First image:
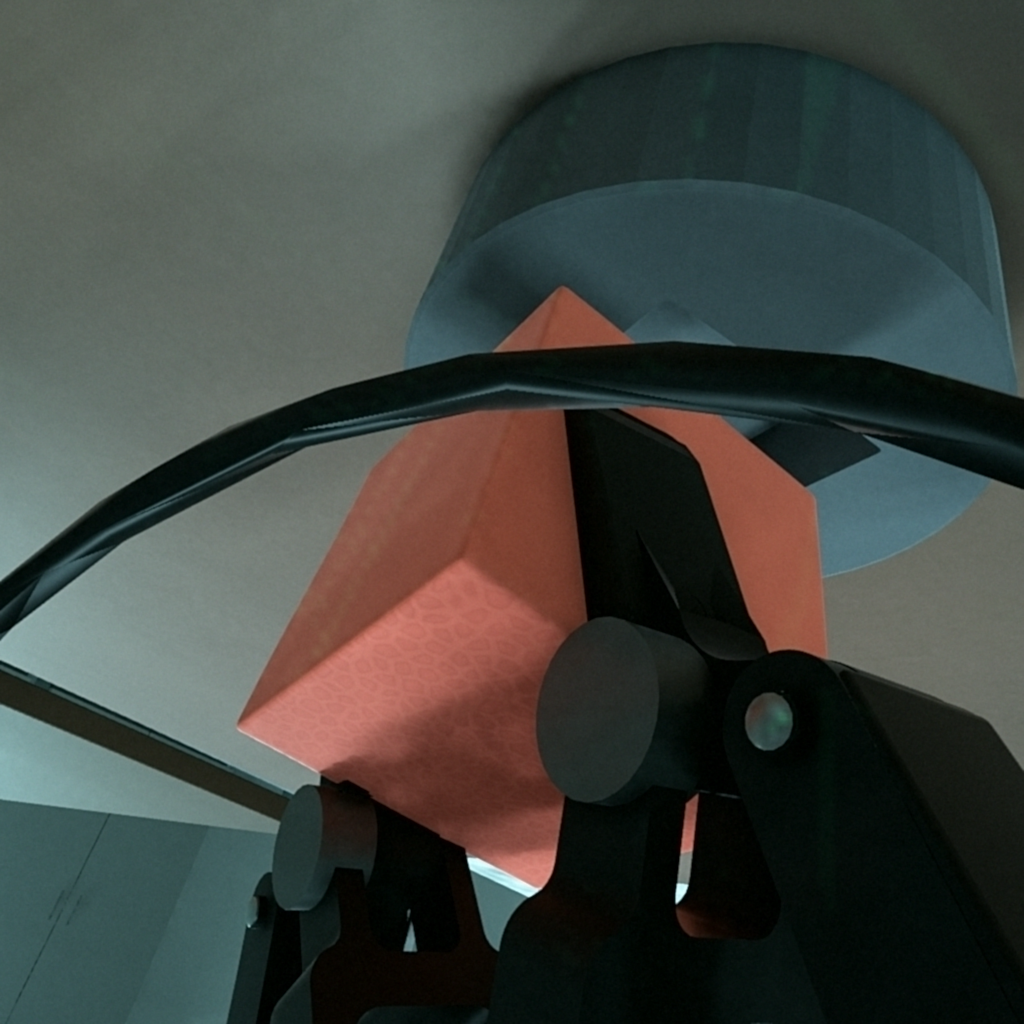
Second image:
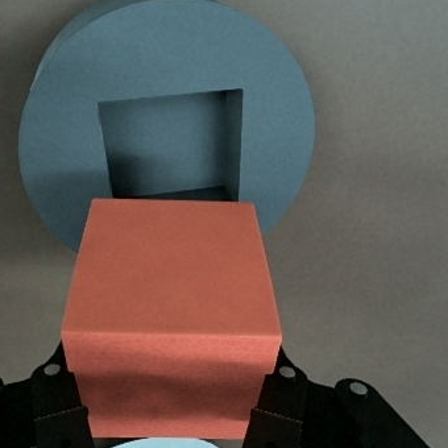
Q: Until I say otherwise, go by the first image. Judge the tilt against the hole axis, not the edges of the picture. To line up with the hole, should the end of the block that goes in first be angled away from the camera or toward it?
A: toward

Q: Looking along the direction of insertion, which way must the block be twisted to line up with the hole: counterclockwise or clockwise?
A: counterclockwise

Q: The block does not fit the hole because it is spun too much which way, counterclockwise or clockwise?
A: clockwise

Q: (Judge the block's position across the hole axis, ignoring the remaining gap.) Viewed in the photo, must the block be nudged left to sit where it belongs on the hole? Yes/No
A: No

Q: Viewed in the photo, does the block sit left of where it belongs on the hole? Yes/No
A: Yes

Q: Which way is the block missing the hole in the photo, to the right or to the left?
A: It's missing it to the left.

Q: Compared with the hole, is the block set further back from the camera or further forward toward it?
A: Further forward

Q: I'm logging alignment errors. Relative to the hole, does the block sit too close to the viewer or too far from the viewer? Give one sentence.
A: It sits too close to the viewer.
